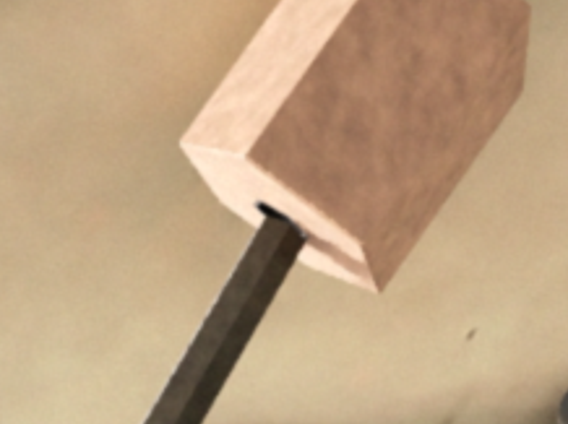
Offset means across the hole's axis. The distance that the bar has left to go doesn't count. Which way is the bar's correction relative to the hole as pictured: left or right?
Left

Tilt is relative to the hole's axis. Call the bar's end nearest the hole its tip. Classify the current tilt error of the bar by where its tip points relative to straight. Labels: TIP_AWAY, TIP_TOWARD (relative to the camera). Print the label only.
TIP_AWAY

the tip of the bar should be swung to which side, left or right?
right
